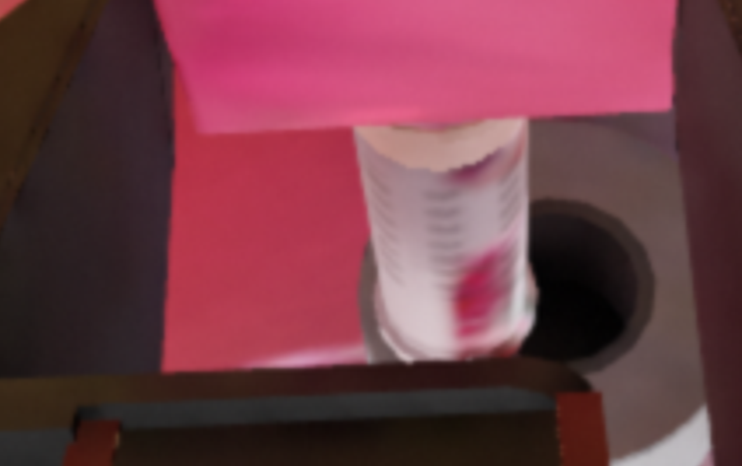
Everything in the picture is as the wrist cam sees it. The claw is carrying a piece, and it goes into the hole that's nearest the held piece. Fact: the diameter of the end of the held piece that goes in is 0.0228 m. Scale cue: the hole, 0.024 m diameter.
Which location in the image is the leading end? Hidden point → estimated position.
(456, 304)

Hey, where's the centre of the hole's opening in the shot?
(555, 286)

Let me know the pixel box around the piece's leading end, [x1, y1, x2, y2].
[375, 232, 537, 379]

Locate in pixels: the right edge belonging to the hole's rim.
(638, 285)

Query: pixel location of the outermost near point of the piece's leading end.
(456, 379)

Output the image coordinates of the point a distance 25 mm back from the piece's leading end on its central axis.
(449, 224)

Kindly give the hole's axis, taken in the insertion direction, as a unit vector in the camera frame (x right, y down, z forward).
[-0.05, 0.43, 0.90]

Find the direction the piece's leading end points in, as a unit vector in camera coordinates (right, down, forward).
[-0.04, 0.43, 0.90]

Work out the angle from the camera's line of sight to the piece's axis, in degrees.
25 deg

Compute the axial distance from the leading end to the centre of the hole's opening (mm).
1 mm

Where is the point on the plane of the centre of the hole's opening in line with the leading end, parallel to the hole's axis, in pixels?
(456, 308)

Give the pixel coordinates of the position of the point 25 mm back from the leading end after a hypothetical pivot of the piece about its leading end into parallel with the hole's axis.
(450, 223)

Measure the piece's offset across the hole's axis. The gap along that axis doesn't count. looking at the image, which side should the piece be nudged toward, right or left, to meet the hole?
right

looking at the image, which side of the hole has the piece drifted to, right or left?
left

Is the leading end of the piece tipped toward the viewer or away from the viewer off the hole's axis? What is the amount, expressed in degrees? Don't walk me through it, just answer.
0 deg

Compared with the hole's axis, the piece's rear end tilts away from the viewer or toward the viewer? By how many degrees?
0 deg

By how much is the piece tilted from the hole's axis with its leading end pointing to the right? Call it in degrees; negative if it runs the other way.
0

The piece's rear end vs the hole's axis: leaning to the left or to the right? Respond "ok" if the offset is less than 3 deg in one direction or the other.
ok

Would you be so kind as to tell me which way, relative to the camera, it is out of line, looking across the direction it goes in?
Toward the camera

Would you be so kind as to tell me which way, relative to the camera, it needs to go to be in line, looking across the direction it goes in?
Away from the camera
